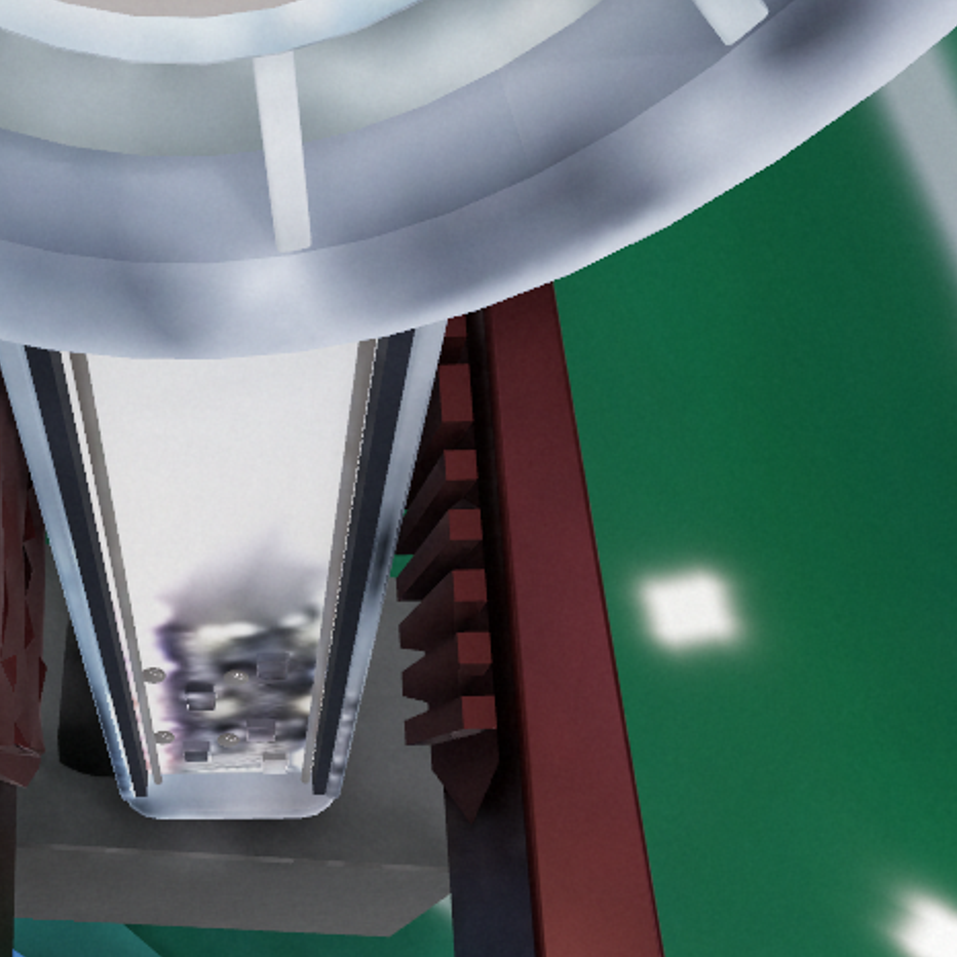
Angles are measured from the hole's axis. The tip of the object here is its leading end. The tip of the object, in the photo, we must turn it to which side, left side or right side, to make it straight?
left

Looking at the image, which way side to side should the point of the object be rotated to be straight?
Left

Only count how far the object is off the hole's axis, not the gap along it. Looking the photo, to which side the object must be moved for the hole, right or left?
Left

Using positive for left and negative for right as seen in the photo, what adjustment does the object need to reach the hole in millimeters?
+11 mm

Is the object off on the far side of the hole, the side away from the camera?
No

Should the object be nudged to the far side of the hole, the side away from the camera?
Yes
